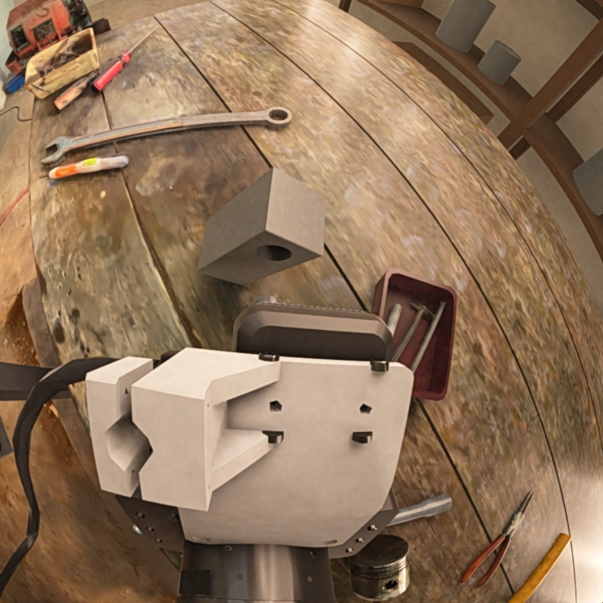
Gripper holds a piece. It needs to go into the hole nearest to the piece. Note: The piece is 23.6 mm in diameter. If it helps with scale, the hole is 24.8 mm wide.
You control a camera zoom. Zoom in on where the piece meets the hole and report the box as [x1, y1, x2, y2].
[220, 230, 320, 330]
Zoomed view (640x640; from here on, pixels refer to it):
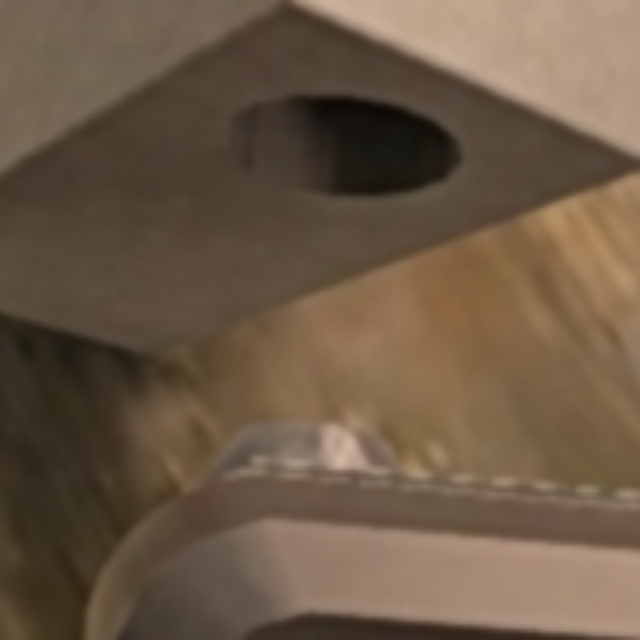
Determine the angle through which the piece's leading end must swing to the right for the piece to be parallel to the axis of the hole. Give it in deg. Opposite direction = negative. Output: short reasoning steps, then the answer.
Leading end at (316, 434)
10 mm back along its center line: (306, 531)
If it were straight, that would be at (308, 531)
The difference has a component of 2.6 px to the left
At about 10.06 px/mm, that's 2.6 / 10.06 = 0.3 mm
Its tail end leans asin(0.3 / 10) = 2° that way, so its leading end points to the right
Answer: -2
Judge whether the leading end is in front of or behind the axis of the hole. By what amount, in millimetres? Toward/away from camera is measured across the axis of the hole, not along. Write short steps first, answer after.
Leading end at (316, 434), hole at (340, 148)
Gap along the axis ≈ 28.6 mm
Pushed straight in, it lands at (339, 173)
Its miss has a component of 25.1 px away from the viewer
Scale that way ≈ 3.89 px/mm
Offset = 25.1 / 3.89 = 6.5 mm
Answer: 6.5 mm behind
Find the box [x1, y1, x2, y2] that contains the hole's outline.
[220, 94, 461, 197]
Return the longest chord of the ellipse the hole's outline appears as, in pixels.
242
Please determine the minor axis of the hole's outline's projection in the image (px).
99
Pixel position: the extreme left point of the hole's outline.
(217, 138)
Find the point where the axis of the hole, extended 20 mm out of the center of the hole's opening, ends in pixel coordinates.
(323, 333)
